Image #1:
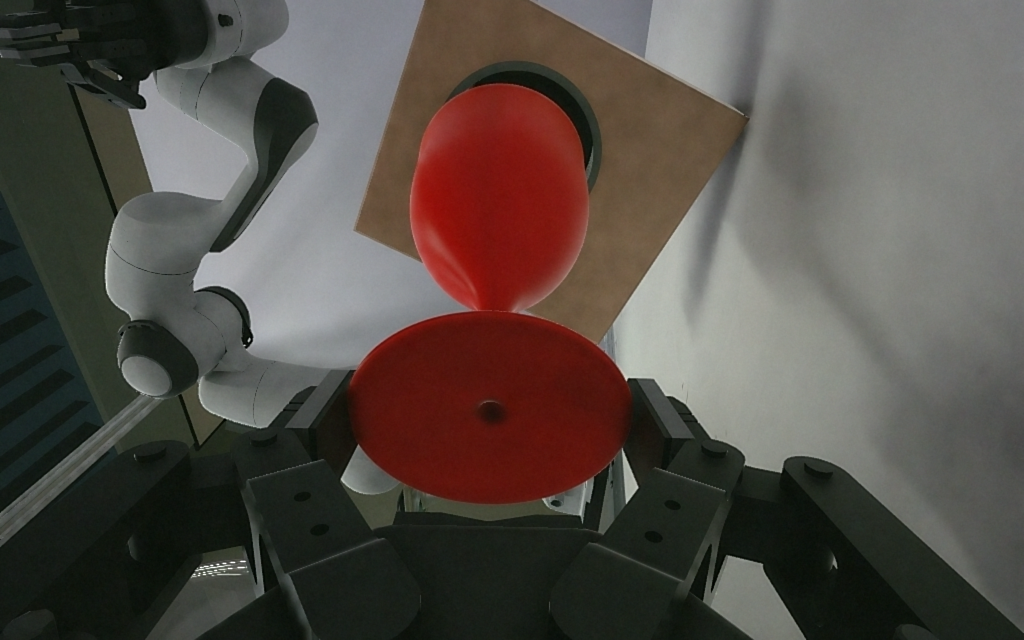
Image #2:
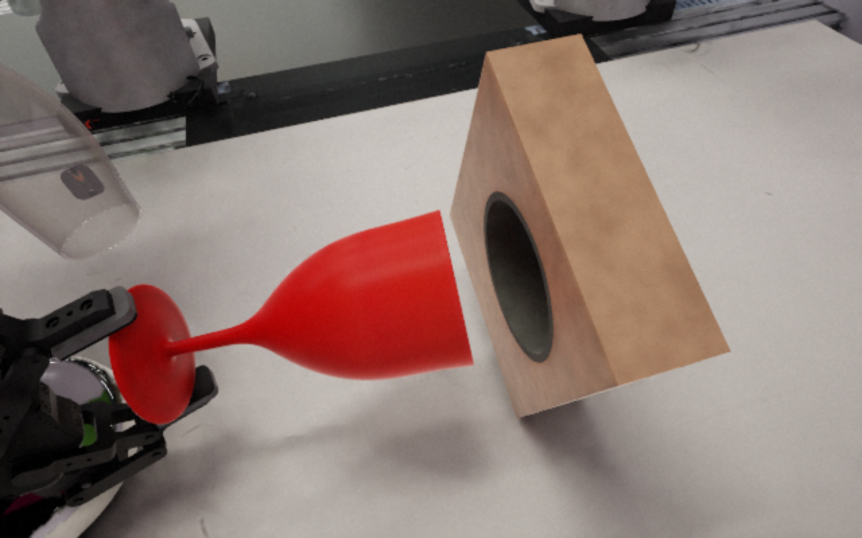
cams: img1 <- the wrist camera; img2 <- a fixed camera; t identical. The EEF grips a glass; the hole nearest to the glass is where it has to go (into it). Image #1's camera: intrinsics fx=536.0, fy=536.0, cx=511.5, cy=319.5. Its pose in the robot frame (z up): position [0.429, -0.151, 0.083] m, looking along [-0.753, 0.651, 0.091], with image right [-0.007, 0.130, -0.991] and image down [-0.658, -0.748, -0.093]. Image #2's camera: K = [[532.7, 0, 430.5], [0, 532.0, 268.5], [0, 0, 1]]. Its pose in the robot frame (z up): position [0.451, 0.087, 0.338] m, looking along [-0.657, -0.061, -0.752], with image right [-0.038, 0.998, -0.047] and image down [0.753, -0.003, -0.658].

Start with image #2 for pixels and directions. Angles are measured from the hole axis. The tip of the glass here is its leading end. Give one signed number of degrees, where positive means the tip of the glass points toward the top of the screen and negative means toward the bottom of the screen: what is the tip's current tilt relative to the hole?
-2
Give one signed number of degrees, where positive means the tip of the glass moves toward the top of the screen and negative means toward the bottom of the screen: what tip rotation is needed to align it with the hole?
2
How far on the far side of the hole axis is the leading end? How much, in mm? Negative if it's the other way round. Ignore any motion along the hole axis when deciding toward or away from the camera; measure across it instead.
-3
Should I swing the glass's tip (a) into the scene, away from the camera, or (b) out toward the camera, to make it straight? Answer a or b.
a
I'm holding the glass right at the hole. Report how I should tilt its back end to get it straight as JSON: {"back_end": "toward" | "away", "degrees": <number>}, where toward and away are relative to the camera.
{"back_end": "toward", "degrees": 11}
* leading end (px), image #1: (501, 169)
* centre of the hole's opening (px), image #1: (516, 154)
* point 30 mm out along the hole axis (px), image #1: (509, 167)
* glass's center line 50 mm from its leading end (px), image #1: (499, 216)
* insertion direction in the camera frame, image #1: [0.13, -0.50, 0.86]
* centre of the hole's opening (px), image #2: (514, 277)
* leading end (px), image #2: (457, 286)
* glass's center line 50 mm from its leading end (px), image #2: (365, 307)
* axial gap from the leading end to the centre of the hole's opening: 32 mm
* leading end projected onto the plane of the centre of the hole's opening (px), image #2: (514, 272)
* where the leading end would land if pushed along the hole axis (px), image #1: (509, 154)
